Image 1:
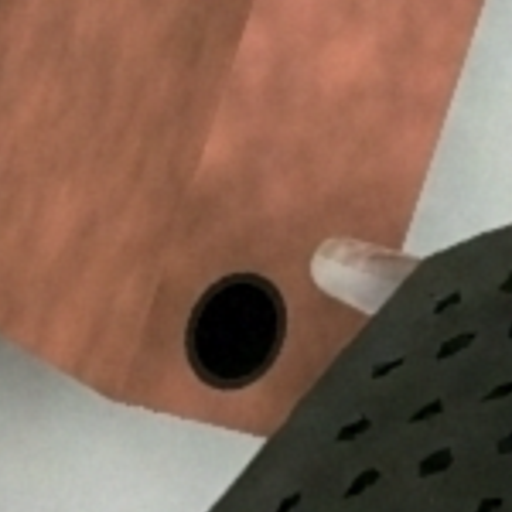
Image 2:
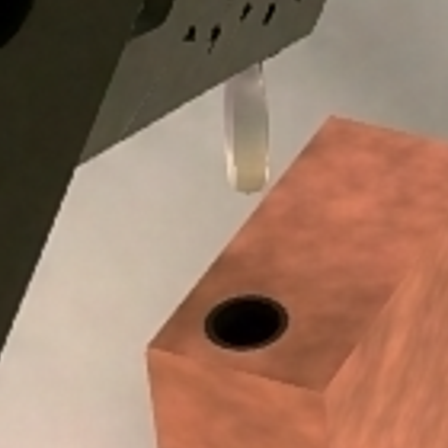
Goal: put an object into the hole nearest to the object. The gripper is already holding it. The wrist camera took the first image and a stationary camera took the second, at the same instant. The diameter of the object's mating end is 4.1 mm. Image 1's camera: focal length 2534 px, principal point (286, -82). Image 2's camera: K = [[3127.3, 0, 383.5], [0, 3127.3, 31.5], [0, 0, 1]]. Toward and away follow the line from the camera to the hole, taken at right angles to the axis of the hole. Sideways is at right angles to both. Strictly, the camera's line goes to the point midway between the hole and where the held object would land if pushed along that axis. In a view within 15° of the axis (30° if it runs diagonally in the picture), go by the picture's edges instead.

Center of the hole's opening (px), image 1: (236, 331)
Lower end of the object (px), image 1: (328, 263)
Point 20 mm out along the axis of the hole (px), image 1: (420, 422)
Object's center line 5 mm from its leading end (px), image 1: (379, 278)
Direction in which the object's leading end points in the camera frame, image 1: [-0.58, -0.06, 0.81]
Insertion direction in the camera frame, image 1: [-0.54, -0.12, 0.84]
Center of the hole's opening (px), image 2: (246, 322)
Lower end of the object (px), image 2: (248, 187)
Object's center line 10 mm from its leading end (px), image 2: (246, 92)
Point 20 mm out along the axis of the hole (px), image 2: (227, 140)
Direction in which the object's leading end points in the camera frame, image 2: [0.00, 0.86, 0.52]
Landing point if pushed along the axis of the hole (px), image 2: (257, 274)
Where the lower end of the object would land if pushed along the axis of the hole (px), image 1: (242, 226)

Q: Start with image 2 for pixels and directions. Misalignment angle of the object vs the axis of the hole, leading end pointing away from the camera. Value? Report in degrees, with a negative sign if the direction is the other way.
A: -3

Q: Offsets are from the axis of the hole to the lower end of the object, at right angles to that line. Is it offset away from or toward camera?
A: Away

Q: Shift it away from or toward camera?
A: Toward

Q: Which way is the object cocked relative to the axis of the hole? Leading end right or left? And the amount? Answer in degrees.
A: Left, 4 degrees

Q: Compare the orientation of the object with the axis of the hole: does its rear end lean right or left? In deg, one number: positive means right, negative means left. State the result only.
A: 4

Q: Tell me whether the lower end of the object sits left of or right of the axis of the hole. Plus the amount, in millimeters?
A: Right, 1.4 mm

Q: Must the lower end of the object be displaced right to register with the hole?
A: No
